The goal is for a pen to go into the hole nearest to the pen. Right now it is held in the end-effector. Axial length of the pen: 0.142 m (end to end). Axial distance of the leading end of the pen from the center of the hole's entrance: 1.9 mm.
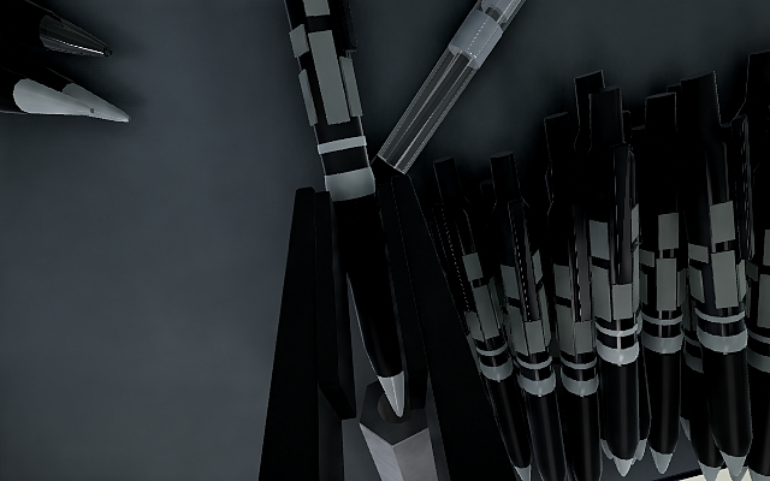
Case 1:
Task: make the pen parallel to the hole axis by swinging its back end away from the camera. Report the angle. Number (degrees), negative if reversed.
-20
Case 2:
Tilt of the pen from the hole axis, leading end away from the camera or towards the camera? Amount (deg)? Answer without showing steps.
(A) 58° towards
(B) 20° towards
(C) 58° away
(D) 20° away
B
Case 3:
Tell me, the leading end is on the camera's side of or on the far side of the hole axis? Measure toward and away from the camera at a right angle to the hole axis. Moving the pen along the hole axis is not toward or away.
camera's side
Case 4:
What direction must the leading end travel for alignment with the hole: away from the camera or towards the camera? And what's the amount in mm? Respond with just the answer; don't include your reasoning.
5 mm away
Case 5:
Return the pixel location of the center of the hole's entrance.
[397, 404]
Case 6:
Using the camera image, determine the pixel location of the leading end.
[400, 415]
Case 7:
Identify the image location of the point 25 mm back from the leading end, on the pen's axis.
[382, 334]
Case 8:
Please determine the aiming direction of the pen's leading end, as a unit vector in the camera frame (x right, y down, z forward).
[0.19, 0.95, 0.23]
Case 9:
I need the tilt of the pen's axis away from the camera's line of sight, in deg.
51
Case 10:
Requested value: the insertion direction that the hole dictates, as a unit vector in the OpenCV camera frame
[0.18, 0.81, 0.56]
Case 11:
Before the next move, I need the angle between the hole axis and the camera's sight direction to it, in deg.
33
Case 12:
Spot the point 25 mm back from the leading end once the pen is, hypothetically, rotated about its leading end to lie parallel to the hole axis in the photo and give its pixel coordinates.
[383, 357]
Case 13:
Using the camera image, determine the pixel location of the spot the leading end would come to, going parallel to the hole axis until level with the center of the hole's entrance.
[401, 418]
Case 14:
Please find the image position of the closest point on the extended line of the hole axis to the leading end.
[396, 400]
